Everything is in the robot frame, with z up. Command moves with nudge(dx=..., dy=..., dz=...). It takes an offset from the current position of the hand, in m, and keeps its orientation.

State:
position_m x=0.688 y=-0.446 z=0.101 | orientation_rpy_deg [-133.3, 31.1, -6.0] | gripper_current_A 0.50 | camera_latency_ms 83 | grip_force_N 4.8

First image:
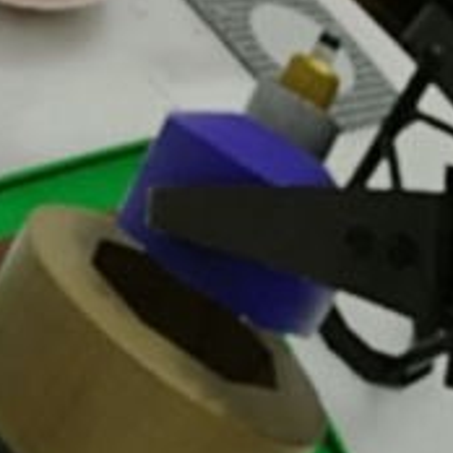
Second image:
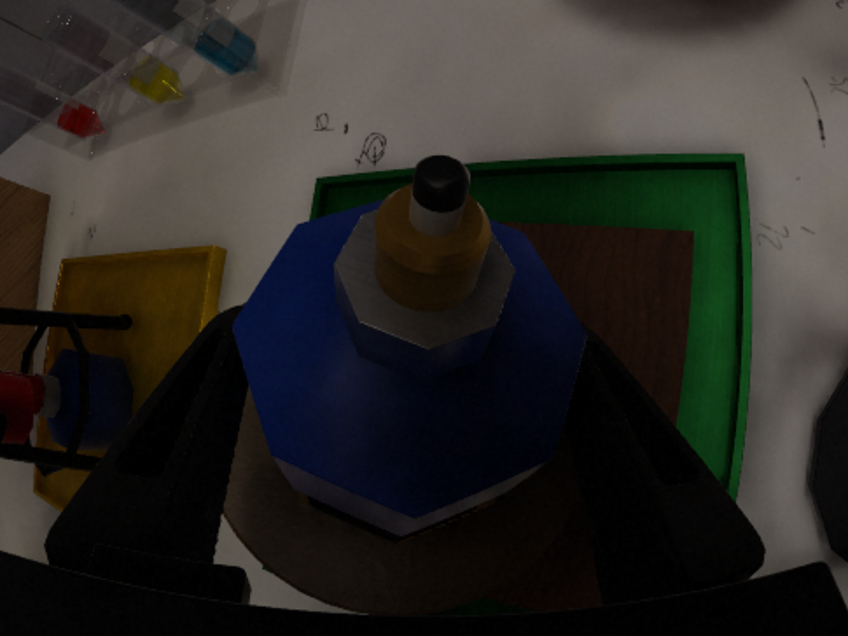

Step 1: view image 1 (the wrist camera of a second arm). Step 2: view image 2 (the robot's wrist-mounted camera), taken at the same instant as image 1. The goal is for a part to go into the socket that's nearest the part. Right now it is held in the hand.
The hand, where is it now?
x=0.688 y=-0.446 z=0.101
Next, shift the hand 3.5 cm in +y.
nudge(dx=0.000, dy=0.035, dz=0.000)
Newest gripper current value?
0.50 A
